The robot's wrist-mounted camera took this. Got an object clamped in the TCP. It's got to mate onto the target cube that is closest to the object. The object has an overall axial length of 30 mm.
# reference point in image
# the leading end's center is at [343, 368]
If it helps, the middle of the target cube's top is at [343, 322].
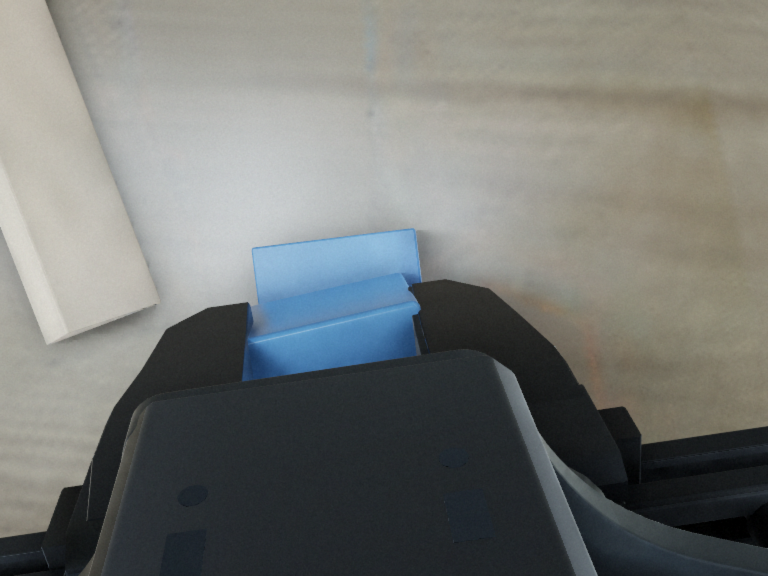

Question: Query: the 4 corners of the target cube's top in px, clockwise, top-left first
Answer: [250, 247], [415, 226], [435, 397], [271, 415]

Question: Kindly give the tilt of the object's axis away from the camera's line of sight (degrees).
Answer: 14

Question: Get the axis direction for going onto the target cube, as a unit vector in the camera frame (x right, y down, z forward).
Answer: [0.04, -0.06, 1.00]

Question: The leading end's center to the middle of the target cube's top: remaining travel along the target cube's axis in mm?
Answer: Can't tell exactly from nearly end-on: probably 0 to 6 mm. A look from the side would settle it.

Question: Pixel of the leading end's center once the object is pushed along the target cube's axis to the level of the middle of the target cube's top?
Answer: [344, 365]

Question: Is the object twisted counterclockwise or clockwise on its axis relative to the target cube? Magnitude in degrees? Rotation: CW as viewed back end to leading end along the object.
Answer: 6° counterclockwise

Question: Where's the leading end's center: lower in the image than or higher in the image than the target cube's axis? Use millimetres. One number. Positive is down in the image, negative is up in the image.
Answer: 7.6

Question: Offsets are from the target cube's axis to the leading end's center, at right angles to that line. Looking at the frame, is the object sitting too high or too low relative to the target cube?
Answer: Too low

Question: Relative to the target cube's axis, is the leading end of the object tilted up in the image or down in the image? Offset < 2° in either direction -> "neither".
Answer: up
